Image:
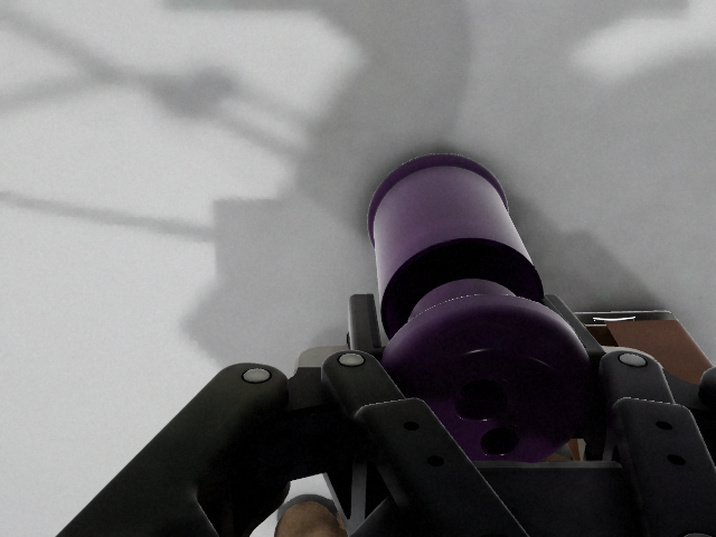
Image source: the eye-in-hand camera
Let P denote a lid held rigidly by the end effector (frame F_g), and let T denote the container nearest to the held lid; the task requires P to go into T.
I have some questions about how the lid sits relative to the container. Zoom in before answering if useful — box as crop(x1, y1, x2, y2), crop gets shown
crop(260, 80, 620, 440)
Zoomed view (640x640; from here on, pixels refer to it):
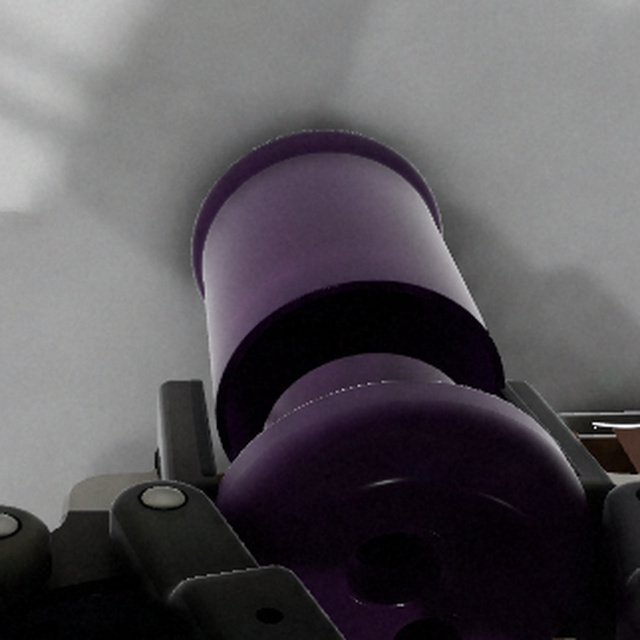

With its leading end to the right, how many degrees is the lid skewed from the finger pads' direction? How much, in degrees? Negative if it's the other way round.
0

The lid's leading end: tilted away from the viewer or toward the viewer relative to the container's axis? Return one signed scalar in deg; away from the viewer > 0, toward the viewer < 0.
-1

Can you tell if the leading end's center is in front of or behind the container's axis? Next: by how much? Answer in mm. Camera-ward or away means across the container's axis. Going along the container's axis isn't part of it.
3 mm in front

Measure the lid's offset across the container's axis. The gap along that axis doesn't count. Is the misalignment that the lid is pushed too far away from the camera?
No
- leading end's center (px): [366, 441]
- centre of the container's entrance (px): [359, 408]
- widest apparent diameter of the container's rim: 271 px
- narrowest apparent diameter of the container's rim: 218 px
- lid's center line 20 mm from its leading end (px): [392, 542]
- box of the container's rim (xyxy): [226, 290, 494, 512]
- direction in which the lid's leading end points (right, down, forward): [-0.02, -0.53, 0.84]
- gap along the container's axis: 11 mm
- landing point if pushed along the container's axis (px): [354, 394]
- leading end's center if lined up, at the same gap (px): [373, 455]
